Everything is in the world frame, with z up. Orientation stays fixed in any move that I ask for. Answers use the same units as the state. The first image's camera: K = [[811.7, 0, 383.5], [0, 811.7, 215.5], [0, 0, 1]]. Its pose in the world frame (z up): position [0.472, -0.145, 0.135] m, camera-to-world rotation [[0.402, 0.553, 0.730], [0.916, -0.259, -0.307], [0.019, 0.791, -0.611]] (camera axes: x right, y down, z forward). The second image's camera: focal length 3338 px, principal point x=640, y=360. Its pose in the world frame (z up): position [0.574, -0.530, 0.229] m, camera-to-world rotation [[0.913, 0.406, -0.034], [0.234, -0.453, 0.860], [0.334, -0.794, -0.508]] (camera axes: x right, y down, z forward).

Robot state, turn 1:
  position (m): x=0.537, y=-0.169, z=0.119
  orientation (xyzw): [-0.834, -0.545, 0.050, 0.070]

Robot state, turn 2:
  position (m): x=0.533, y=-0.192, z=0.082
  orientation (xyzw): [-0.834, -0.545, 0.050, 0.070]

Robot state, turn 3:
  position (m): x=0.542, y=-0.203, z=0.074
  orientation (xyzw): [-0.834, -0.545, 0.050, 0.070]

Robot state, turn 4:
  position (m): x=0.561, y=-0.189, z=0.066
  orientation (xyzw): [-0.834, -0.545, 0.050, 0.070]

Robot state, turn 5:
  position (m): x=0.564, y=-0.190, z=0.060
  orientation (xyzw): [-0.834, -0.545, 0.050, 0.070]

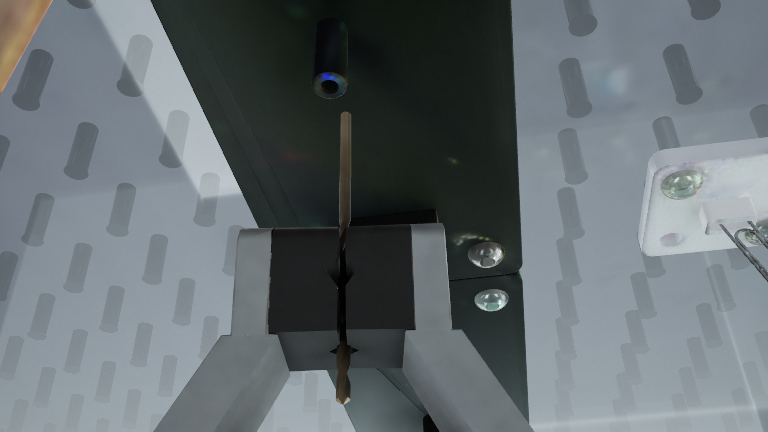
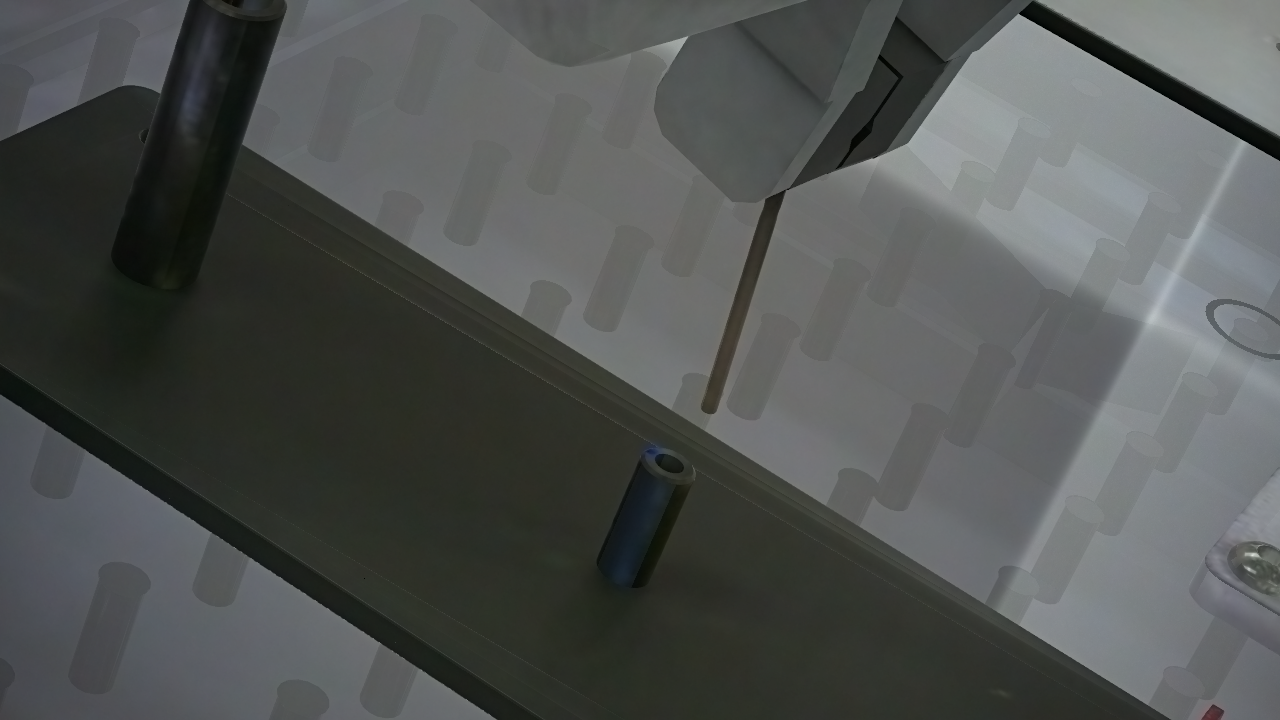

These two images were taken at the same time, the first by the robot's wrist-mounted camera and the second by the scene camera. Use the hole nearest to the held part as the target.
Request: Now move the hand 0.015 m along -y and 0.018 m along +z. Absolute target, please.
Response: x=0.564, y=-0.205, z=0.078

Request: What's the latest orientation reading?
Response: [-0.834, -0.545, 0.050, 0.070]
